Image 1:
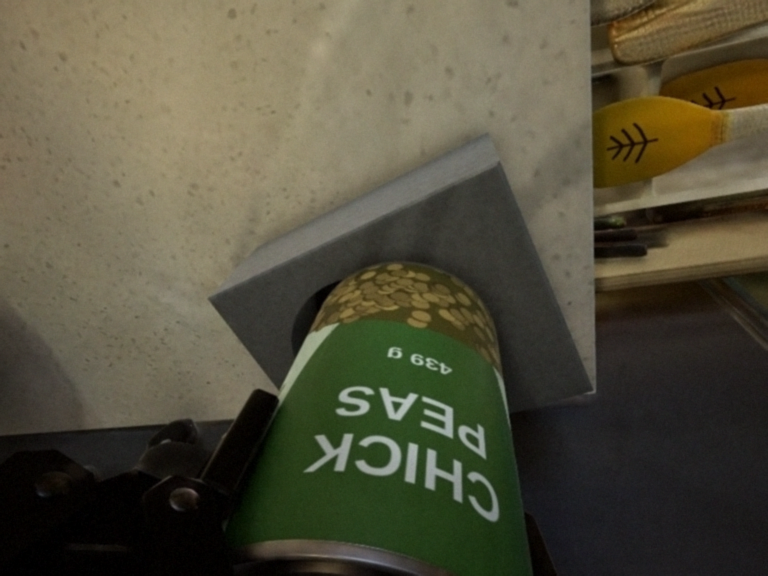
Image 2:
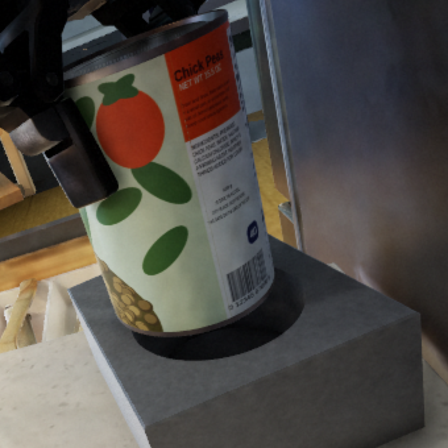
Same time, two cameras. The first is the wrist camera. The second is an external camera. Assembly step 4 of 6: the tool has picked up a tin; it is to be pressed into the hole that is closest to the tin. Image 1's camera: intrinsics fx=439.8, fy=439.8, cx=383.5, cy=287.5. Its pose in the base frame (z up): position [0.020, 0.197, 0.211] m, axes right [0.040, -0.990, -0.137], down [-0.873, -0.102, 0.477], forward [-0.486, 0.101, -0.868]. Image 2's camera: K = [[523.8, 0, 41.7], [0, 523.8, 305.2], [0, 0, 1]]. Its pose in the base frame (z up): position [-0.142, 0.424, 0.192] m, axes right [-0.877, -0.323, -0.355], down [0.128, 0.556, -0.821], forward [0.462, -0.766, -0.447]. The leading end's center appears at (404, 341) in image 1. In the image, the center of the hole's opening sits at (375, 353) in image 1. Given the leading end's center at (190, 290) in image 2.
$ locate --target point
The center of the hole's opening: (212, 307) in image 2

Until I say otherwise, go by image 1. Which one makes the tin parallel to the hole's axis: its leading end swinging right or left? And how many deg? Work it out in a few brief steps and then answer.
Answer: Leading end at (404, 341)
50 mm back along its center line: (389, 432)
If it were straight, that would be at (389, 432)
The difference has a component of 0.4 px right
At about 3.13 px/mm, that's 0.4 / 3.13 = 0.1 mm
Its rear end leans asin(0.1 / 50) = 0° that way
Answer: 0 degrees

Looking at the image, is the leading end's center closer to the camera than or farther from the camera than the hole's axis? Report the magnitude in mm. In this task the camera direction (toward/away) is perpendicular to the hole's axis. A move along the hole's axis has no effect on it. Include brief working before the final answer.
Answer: Image 1: leading end at (404, 341), hole at (375, 353)
Image 2: leading end at (190, 290), hole at (212, 307)
Let g be the gap along the axis, d the offset away from image 1's camera, and s the offset to the right in image 1
s ≈ 11.2 mm
In image 1 it looks -7.9 mm out along the axis: 0.62 g + 0.78 d - 0.04 s = -7.9
In image 2 it looks 10.2 mm out along the axis: 0.84 g - 0.17 d + 0.51 s = 10.2
Solving: g = 2.9 mm, d = -11.9 mm
Answer: closer, 11.9 mm
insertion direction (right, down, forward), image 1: [0.14, -0.48, 0.87]
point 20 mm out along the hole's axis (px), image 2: (203, 269)
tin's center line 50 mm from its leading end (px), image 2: (165, 194)
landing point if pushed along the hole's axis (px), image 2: (192, 295)
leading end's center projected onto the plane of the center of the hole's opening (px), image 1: (405, 337)

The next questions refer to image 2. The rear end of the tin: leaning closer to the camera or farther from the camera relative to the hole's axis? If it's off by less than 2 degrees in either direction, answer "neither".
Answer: neither
